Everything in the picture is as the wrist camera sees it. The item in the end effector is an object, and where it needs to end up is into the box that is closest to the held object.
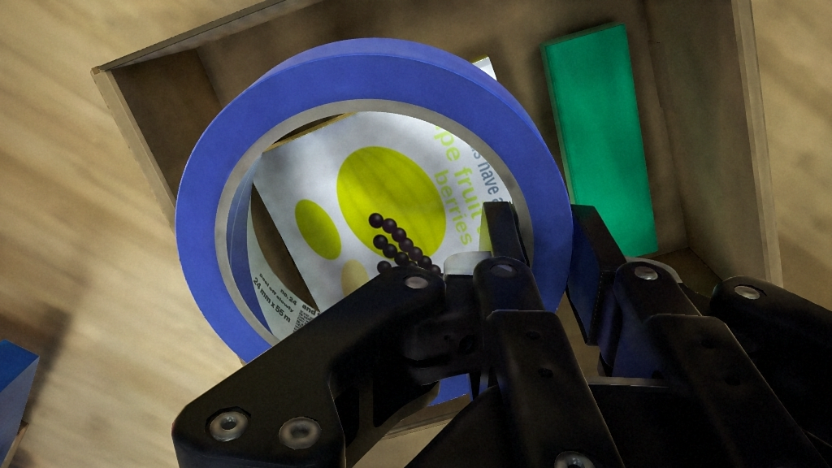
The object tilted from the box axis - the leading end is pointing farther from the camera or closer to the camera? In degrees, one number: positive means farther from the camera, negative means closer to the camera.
-4
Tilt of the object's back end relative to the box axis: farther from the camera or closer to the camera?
farther
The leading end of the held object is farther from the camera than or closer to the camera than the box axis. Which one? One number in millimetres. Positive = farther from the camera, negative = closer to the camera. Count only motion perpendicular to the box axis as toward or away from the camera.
-3
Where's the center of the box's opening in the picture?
[470, 220]
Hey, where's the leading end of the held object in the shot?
[381, 218]
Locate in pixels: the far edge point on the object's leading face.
[390, 361]
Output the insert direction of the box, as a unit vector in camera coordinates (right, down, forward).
[0.01, -0.37, 0.93]
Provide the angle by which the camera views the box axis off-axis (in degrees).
21 degrees
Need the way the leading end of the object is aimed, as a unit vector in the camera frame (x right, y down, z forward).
[0.02, -0.43, 0.90]
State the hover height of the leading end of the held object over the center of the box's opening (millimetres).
4 mm
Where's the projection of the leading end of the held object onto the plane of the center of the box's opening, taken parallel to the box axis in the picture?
[381, 214]
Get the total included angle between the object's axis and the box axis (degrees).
4 degrees
